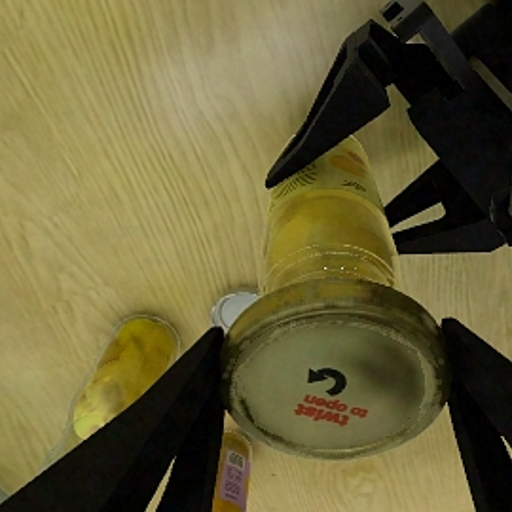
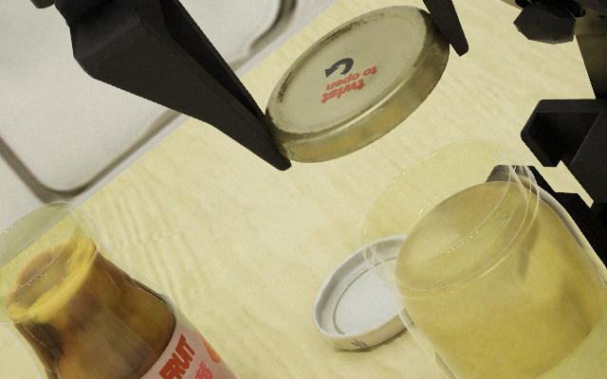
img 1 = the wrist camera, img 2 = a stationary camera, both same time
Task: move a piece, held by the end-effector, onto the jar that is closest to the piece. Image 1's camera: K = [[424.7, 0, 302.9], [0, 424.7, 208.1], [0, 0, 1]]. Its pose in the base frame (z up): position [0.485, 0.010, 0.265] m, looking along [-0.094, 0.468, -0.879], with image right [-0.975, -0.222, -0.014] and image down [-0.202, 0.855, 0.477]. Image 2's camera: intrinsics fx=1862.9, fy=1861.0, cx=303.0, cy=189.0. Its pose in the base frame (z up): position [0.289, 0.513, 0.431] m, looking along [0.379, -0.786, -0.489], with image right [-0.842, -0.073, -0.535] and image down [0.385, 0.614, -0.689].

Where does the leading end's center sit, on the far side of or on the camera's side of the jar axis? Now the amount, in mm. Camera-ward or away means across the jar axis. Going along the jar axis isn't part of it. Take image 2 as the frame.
far side, 17.7 mm
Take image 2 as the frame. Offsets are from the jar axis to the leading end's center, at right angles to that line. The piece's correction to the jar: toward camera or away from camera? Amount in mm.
Toward camera, 17.7 mm.
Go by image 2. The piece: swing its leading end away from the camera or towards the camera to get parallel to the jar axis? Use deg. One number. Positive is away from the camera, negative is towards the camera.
0.1
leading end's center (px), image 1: [333, 365]
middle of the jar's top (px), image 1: [331, 327]
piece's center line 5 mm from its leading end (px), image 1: [334, 382]
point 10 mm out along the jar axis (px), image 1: [333, 349]
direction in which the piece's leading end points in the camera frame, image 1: [0.01, -0.48, 0.88]
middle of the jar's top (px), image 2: [436, 200]
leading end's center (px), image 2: [362, 92]
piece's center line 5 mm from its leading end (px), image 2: [352, 79]
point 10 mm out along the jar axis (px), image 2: [417, 175]
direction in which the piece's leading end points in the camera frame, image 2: [0.53, 0.69, 0.49]
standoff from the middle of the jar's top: 31.6 mm
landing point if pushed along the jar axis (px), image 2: [420, 171]
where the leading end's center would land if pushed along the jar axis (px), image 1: [328, 285]
